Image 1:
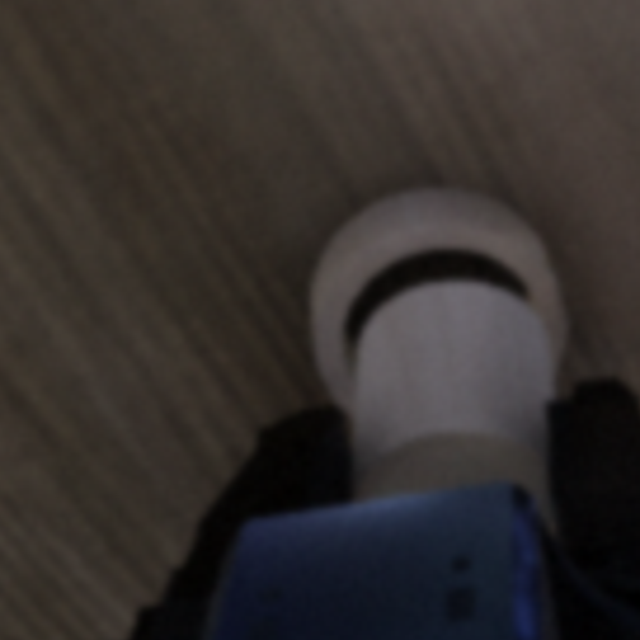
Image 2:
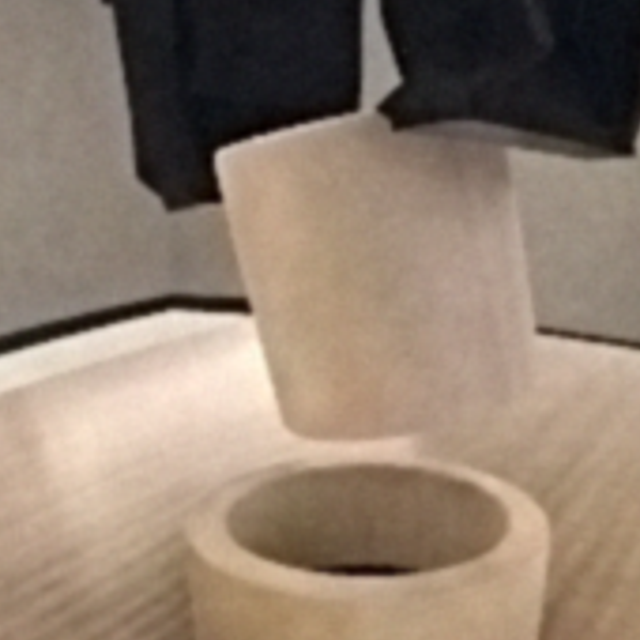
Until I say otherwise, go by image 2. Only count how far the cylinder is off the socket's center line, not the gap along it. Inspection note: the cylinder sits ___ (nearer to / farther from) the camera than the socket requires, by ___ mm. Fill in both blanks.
Farther from, 2.9 mm

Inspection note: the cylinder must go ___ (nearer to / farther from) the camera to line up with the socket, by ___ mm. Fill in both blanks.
Nearer to, 2.9 mm

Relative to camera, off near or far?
Far

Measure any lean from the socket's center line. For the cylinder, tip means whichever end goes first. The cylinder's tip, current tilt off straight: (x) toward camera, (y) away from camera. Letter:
y

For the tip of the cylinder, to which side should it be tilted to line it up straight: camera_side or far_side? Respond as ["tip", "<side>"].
["tip", "camera_side"]

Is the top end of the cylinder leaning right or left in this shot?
Left.

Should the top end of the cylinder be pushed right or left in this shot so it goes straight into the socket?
Right.

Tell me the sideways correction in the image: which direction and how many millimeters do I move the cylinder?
Left, 4.3 mm
